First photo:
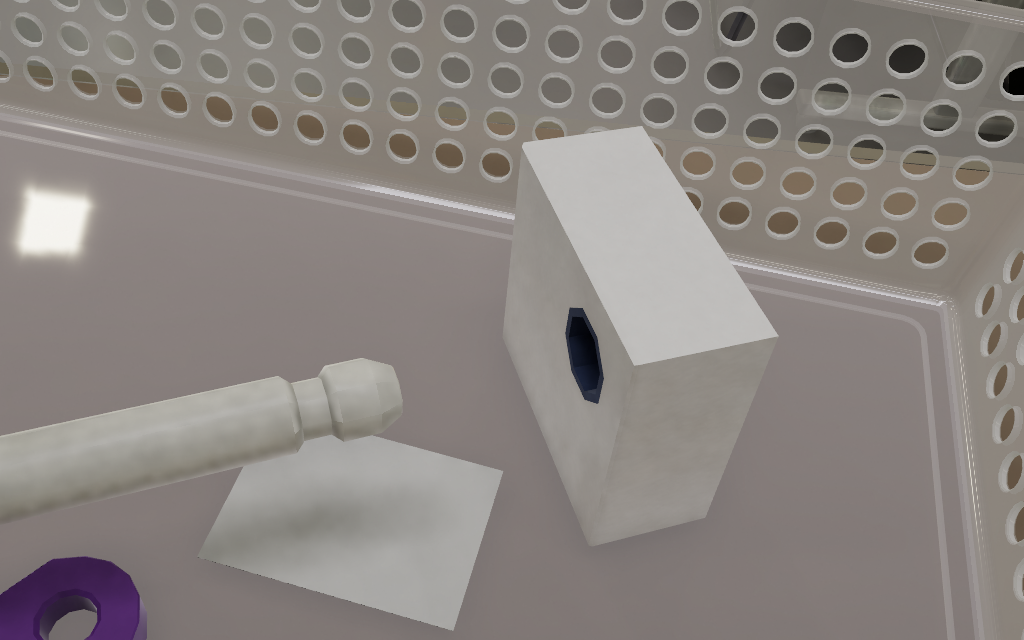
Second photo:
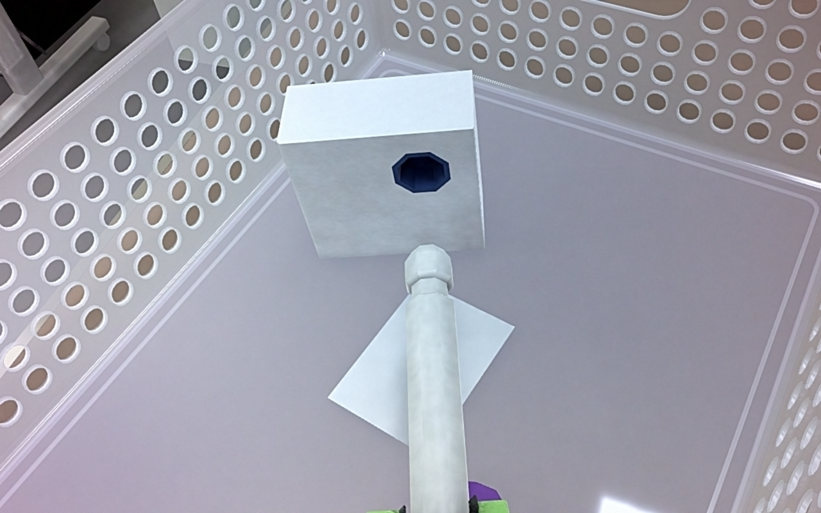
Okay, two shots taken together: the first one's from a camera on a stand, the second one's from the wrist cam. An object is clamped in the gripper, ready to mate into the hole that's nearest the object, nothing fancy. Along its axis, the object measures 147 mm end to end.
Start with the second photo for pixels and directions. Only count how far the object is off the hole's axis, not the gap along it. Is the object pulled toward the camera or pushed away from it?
pulled
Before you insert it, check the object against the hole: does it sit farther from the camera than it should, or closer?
Closer
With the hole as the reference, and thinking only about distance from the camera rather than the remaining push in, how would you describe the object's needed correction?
Further from the camera
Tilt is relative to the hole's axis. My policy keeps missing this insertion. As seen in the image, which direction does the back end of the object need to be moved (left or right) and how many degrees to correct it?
Left, 3 degrees
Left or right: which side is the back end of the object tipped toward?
Right
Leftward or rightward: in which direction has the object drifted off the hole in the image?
Rightward
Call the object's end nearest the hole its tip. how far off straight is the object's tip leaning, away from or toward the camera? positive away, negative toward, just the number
+2°
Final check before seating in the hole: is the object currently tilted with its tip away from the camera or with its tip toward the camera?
It is tilted with its tip 2° away from the camera.
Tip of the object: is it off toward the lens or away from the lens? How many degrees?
Away from the lens, 2°
